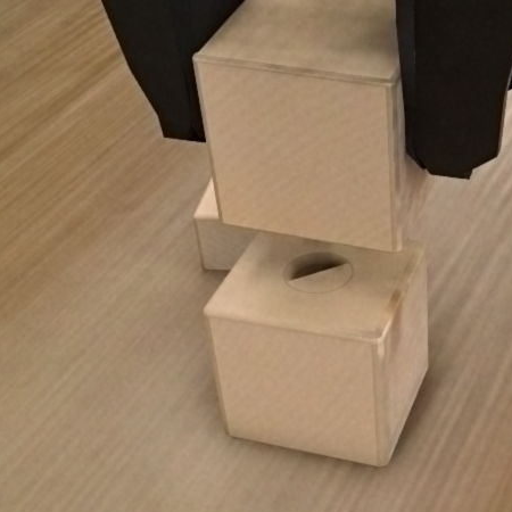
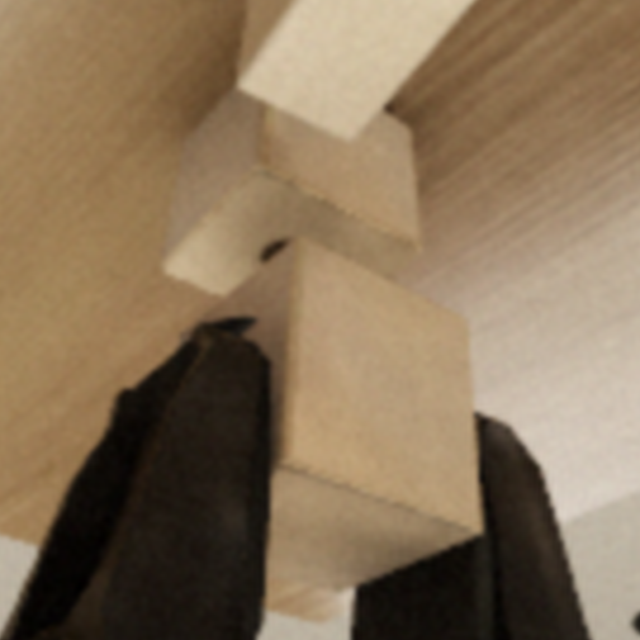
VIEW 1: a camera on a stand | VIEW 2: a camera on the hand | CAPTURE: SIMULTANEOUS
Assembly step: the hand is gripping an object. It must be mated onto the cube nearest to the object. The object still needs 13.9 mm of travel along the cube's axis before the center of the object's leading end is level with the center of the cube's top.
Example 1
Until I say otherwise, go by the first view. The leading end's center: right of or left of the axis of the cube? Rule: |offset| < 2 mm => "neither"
Right
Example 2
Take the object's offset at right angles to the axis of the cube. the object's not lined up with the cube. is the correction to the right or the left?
to the left
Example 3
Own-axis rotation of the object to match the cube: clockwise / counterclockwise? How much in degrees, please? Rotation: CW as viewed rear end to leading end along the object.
Counterclockwise, 1°
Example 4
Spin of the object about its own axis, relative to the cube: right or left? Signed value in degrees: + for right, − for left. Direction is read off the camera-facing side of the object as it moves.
-1
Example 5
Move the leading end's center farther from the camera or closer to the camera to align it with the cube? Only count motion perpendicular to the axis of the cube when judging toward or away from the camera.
Closer
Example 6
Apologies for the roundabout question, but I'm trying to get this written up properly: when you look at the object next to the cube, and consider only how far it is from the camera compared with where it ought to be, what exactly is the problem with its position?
It's too far from the camera
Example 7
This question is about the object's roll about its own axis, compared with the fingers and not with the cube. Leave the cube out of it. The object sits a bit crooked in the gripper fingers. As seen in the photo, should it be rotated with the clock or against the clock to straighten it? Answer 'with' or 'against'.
against
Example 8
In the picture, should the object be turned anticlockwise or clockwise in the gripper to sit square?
anticlockwise
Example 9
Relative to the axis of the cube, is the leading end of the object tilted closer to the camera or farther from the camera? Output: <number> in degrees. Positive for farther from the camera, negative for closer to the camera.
3
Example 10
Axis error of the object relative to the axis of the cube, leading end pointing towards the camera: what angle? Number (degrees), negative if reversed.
-3
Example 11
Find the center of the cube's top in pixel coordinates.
(318, 272)
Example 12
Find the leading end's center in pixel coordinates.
(338, 187)
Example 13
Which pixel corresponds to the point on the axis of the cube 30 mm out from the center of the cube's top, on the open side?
(303, 113)
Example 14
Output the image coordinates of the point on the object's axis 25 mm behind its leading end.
(327, 50)
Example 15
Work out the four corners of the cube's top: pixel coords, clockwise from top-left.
(266, 215), (430, 238), (379, 339), (198, 308)
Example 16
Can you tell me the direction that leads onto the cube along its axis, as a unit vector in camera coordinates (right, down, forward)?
[0.04, 0.79, 0.62]
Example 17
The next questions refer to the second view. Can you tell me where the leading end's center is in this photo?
(325, 325)
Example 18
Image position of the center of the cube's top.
(291, 262)
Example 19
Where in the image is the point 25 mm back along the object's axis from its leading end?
(318, 498)
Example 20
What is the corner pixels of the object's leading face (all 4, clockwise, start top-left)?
(175, 333), (299, 232), (475, 318), (344, 398)
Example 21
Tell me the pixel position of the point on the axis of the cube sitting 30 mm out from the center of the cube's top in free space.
(281, 439)
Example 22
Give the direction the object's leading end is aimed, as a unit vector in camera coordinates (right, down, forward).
[-0.02, -0.74, 0.67]
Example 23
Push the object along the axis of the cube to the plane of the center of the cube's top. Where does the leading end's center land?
(326, 251)
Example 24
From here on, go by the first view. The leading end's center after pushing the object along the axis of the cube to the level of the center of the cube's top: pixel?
(344, 256)
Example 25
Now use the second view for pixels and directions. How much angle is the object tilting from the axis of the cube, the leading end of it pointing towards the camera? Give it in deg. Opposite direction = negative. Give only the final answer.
3
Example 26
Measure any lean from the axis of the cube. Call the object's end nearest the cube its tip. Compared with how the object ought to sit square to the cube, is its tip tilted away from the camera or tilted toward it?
Toward it
